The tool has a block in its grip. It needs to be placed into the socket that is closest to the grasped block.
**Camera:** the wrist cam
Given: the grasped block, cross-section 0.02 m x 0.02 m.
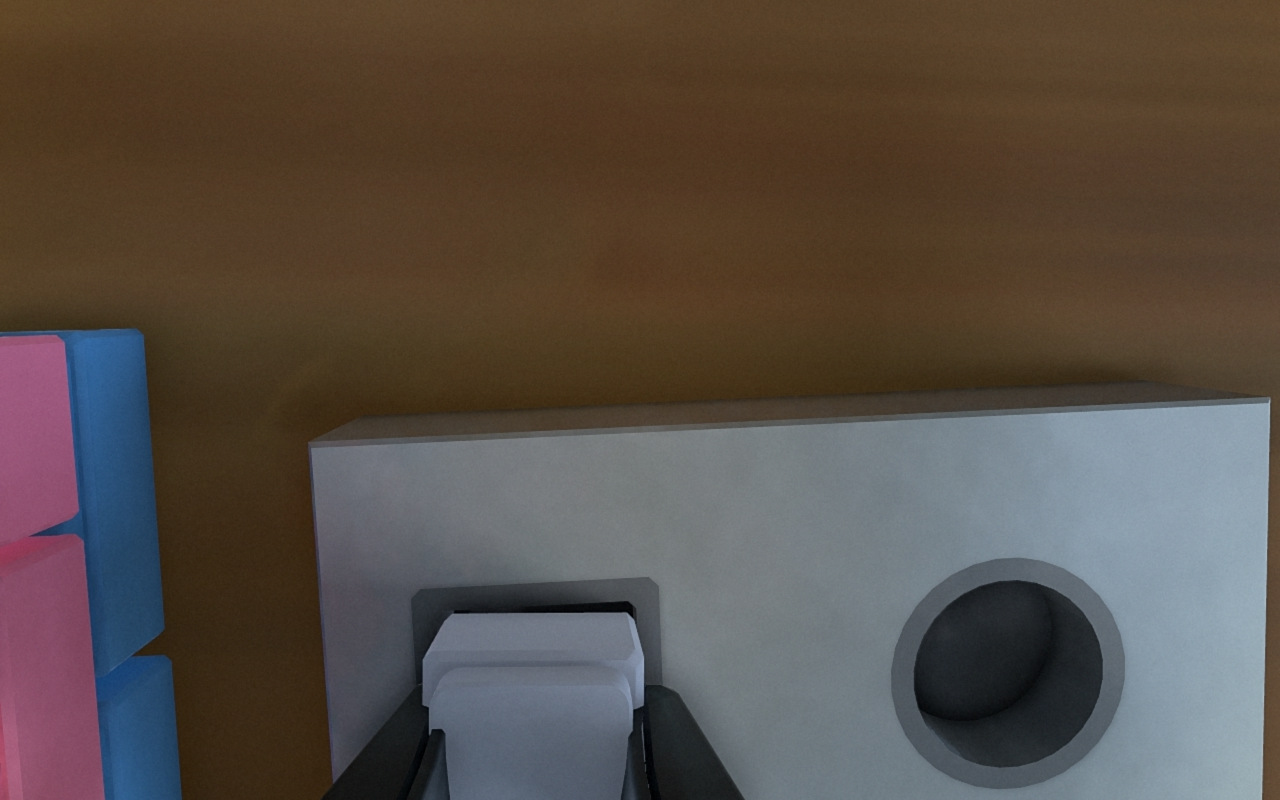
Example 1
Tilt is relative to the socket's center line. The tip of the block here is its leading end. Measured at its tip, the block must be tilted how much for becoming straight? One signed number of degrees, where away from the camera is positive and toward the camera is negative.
-5°
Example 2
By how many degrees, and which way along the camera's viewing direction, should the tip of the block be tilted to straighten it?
5° toward the camera
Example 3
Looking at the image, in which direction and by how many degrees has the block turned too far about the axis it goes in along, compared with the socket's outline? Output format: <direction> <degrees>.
clockwise 3
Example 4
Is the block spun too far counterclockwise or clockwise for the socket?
Clockwise
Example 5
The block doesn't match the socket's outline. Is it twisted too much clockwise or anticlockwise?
clockwise
